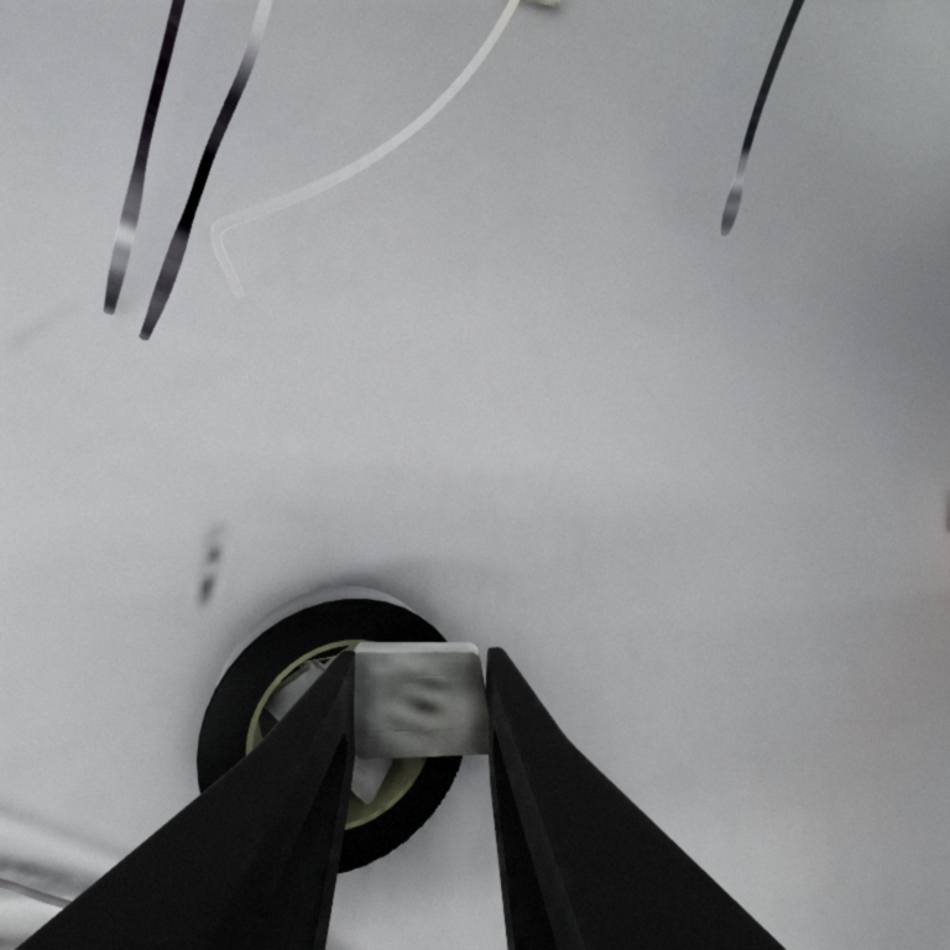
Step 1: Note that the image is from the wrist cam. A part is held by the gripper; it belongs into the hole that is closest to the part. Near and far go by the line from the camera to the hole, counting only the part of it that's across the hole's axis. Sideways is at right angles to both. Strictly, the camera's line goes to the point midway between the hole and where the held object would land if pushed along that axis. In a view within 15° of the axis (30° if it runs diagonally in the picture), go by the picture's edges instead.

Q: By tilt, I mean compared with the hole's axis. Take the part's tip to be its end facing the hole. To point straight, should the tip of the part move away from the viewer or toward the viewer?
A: toward

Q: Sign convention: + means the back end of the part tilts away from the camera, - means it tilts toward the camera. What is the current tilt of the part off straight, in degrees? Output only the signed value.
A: -8.8

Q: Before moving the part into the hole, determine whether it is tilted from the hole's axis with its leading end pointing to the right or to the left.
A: Right

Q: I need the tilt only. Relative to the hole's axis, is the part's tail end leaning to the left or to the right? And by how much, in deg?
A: 14.9° left

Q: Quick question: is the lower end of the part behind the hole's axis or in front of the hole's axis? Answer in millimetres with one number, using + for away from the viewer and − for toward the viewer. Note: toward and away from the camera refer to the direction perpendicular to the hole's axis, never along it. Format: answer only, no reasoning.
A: -1.9

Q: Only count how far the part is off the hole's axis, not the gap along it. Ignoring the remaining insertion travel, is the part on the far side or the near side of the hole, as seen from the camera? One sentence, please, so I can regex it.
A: It is on the near side.
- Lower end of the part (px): (423, 689)
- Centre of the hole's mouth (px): (346, 733)
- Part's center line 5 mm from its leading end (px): (423, 697)
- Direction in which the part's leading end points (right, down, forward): [-0.07, 0.10, 0.99]
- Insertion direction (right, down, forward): [-0.36, 0.08, 0.93]
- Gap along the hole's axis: 6.9 mm
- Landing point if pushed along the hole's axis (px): (416, 679)
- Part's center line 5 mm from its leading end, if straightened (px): (430, 697)
